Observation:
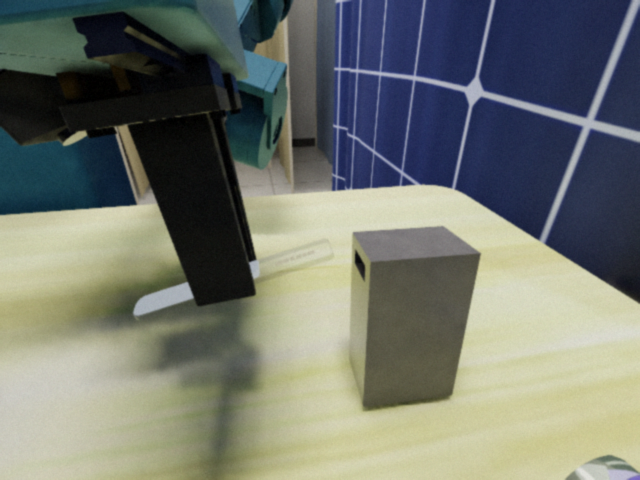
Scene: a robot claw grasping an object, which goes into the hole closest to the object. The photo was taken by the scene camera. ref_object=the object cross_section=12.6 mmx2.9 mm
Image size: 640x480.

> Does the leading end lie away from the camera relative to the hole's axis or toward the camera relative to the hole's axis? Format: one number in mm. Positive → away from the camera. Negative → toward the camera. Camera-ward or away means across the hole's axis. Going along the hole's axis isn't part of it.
+0.9

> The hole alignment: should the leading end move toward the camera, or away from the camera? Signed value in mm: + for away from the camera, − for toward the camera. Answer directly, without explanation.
-0.9

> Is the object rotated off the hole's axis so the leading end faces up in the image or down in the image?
up

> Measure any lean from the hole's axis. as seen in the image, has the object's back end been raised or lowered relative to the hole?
it's been lowered.

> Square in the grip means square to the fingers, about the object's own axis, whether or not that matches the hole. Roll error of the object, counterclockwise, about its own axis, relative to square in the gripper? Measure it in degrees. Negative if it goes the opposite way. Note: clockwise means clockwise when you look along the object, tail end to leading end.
-13.5

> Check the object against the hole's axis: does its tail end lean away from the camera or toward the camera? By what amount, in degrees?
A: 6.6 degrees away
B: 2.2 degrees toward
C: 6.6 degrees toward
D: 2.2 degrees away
A

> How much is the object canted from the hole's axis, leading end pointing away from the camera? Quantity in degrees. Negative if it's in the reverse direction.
-6.6

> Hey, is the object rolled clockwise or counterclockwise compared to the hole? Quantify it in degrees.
clockwise, 12.8 degrees
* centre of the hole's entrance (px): (359, 264)
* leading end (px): (331, 247)
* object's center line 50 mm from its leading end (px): (221, 282)
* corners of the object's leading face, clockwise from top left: (327, 237), (333, 253), (334, 258), (328, 241)
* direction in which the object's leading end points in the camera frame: [0.95, -0.31, 0.02]
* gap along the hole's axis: 12.0 mm
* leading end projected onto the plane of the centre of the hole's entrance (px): (357, 245)
